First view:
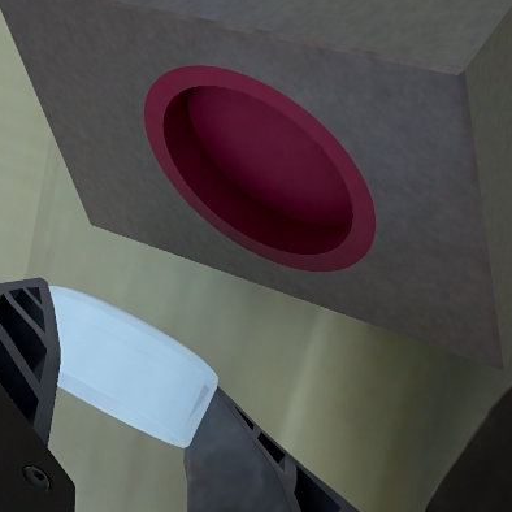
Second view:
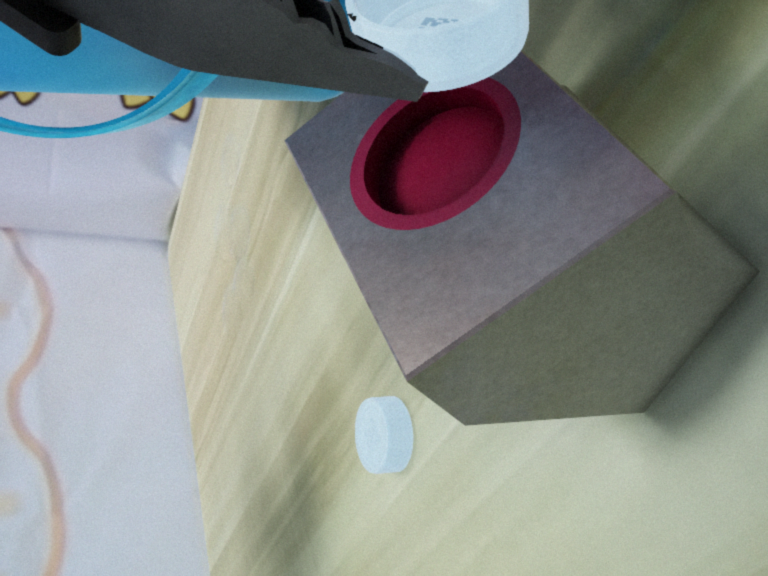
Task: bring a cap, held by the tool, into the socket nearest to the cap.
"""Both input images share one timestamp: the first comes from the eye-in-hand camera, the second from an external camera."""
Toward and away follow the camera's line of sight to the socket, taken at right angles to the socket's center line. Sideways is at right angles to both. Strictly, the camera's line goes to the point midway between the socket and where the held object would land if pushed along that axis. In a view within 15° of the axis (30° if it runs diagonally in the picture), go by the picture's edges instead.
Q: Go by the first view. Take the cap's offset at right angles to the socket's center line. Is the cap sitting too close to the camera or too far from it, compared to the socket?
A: Too far

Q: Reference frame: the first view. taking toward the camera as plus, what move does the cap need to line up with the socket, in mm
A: +16 mm

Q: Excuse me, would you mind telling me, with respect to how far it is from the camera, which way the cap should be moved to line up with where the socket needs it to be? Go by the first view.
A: Nearer the camera

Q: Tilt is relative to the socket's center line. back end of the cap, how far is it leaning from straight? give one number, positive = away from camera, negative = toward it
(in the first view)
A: +15.4°

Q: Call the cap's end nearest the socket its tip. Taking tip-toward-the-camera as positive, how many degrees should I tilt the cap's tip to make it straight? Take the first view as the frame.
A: -15.4 degrees

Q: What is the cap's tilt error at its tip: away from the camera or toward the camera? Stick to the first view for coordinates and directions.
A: The tip is off by 15.4° toward the camera.

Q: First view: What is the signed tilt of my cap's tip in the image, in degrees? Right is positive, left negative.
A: -11.5°
